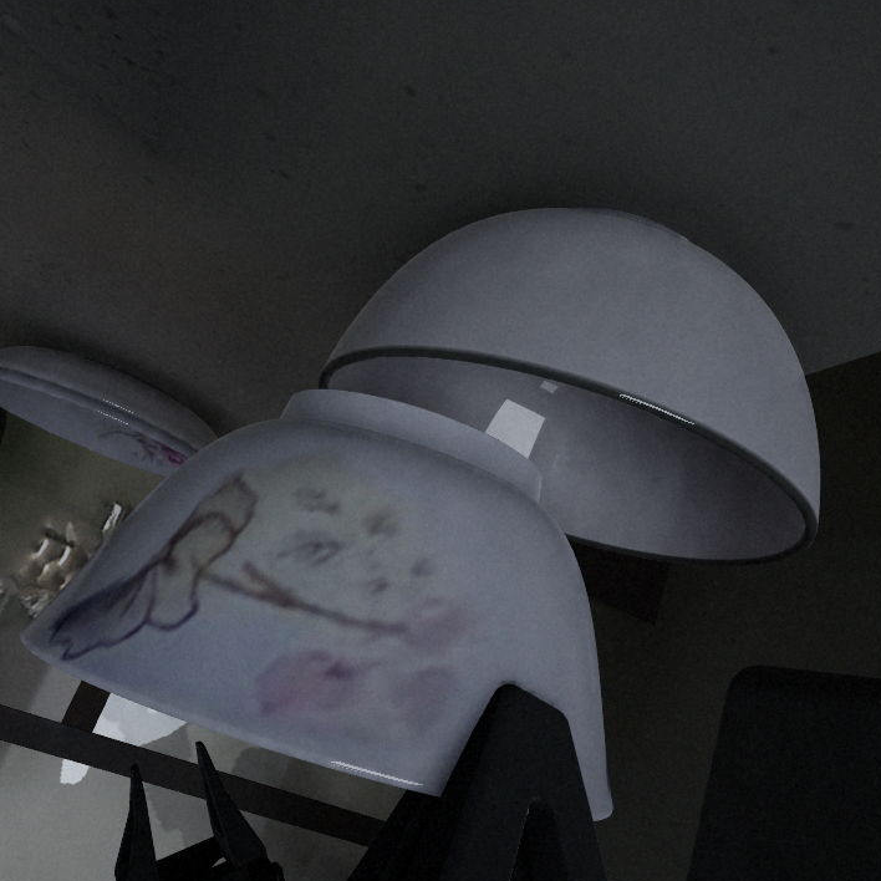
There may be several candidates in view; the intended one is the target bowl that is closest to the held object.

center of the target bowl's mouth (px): (550, 478)
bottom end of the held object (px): (416, 442)
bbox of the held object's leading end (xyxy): [290, 387, 543, 488]
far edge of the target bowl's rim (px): (519, 523)
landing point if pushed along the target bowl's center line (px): (421, 430)
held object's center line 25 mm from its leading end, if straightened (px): (375, 550)
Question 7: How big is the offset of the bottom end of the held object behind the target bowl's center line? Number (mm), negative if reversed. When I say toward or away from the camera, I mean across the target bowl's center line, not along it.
-1.9
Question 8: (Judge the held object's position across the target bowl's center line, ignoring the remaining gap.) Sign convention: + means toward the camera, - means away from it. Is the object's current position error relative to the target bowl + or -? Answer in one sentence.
The error is +.
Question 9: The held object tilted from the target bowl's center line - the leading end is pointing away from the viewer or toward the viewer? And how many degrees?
toward, 2 degrees
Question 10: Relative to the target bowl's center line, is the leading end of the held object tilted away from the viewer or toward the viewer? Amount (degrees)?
toward, 2 degrees
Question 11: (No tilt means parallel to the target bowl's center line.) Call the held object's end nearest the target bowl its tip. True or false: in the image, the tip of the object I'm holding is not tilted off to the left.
False
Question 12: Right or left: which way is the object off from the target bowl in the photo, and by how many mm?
Left, 30.7 mm
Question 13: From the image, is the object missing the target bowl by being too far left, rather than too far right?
Yes
